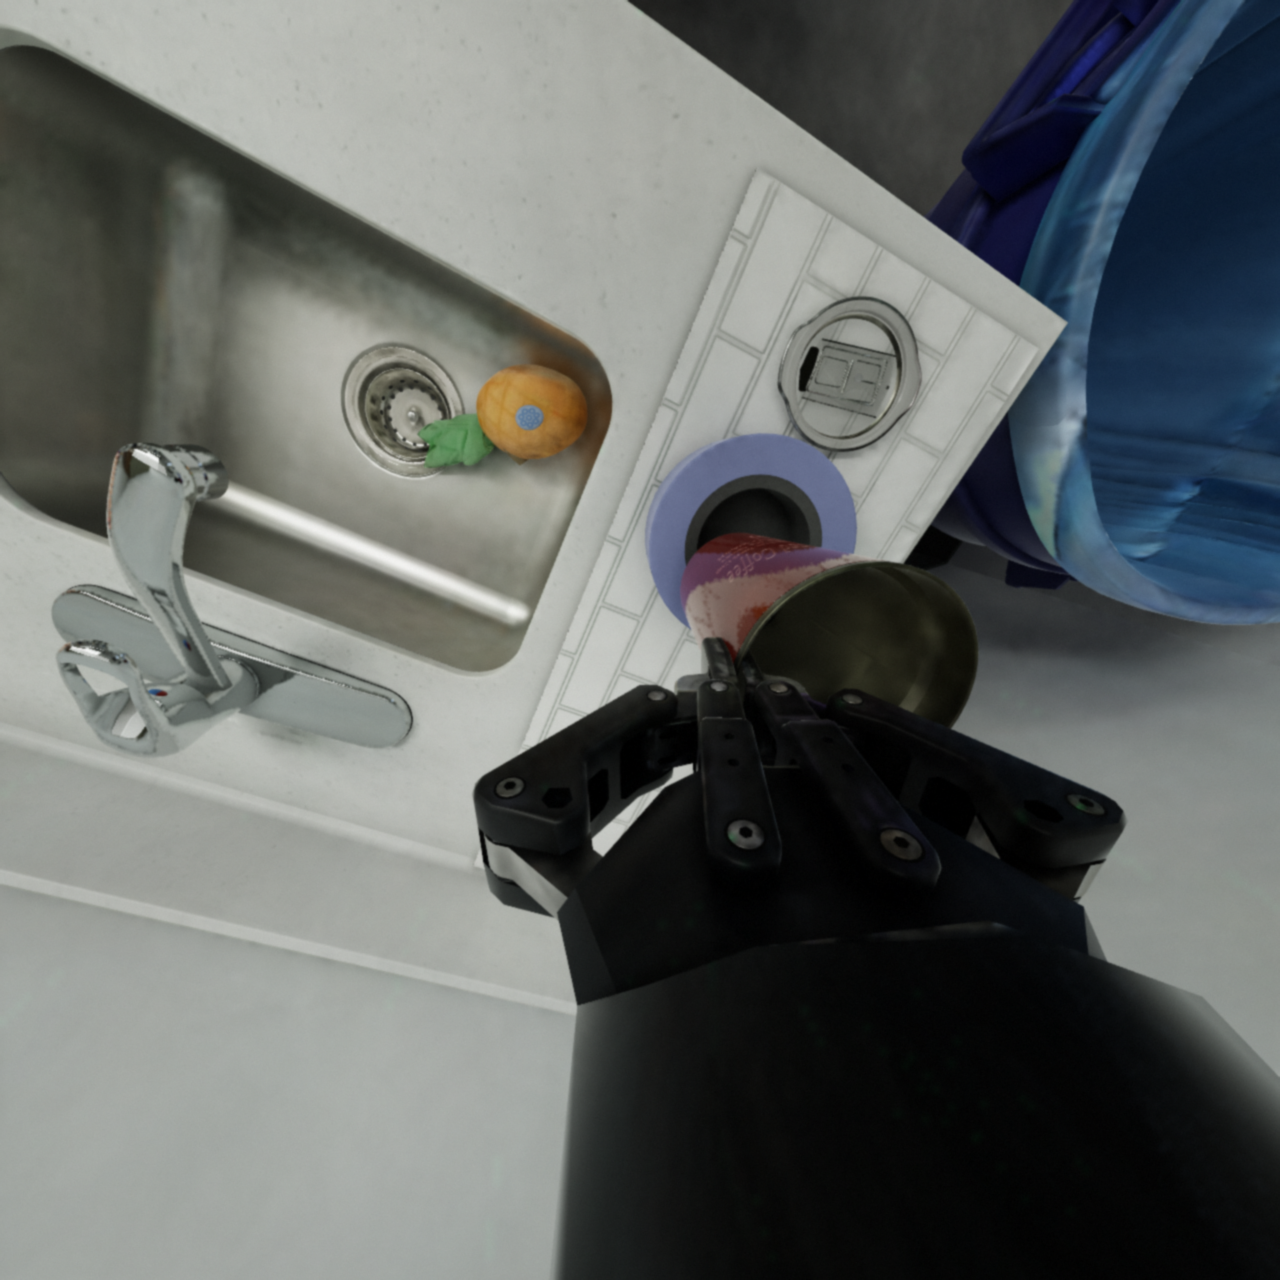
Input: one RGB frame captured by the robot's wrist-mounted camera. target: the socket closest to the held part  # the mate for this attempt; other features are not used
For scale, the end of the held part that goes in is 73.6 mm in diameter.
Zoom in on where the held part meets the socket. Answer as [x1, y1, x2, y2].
[550, 480, 850, 780]
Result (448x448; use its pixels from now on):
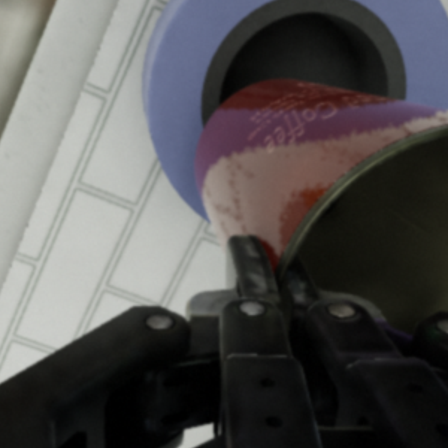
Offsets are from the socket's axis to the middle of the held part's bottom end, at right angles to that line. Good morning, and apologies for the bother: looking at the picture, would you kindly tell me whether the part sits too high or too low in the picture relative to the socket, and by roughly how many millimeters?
Too low, by 22.0 mm
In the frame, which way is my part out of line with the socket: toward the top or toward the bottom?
bottom
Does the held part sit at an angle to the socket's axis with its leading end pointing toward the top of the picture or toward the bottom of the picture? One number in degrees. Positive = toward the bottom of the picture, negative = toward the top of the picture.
1
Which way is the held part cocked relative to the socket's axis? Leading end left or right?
Left
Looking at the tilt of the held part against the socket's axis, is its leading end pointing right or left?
Left
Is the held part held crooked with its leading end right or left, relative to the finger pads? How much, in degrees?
Left, 7°
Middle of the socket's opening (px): [303, 101]
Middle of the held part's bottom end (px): [274, 161]
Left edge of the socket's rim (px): [219, 102]
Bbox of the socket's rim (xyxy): [219, 12, 387, 183]
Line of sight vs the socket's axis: 20°
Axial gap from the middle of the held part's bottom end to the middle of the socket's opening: 16.7 mm
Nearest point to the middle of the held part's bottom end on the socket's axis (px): [315, 109]
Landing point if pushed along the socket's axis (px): [265, 151]
